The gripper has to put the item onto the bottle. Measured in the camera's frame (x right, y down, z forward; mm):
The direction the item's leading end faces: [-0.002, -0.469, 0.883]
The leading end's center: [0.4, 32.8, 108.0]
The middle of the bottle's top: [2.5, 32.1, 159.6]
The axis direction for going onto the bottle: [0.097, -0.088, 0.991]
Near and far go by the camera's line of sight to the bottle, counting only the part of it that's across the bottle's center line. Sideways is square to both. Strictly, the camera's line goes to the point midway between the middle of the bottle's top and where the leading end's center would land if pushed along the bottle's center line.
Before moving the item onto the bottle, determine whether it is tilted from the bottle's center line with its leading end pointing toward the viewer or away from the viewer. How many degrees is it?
toward, 21 deg

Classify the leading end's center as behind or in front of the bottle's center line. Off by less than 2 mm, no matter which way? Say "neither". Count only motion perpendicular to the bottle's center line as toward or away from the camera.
in front

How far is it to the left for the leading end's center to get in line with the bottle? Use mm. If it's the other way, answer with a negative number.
+1.8

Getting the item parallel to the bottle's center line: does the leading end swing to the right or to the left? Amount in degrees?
right, 11 deg
